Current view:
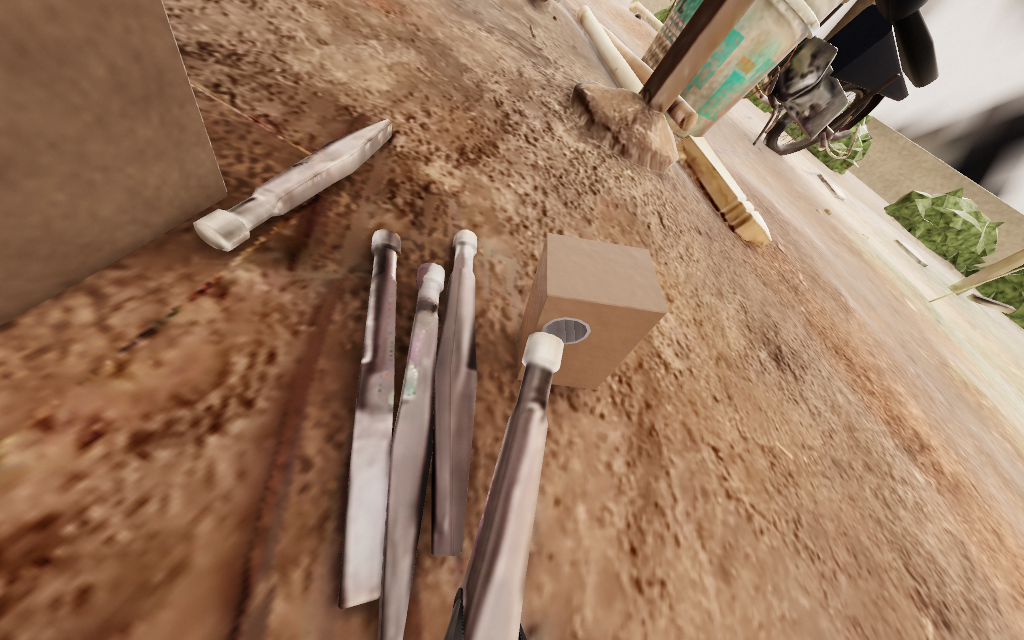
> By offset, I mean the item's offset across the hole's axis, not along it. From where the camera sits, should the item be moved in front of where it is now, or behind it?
in front

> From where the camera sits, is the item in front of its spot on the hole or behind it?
behind

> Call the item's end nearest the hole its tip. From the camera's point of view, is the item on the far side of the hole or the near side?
The far side

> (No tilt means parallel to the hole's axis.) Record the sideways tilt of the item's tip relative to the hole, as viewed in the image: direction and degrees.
Right, 11°

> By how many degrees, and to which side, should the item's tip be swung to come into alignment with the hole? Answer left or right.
11 degrees, left

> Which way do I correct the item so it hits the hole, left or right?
right

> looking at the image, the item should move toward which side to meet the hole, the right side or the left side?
the right side

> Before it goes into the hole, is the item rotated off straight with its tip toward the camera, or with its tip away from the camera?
It's rotated with its tip toward the camera.

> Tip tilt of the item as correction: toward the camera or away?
As correction, the tip should be tilted 3° away from the camera.
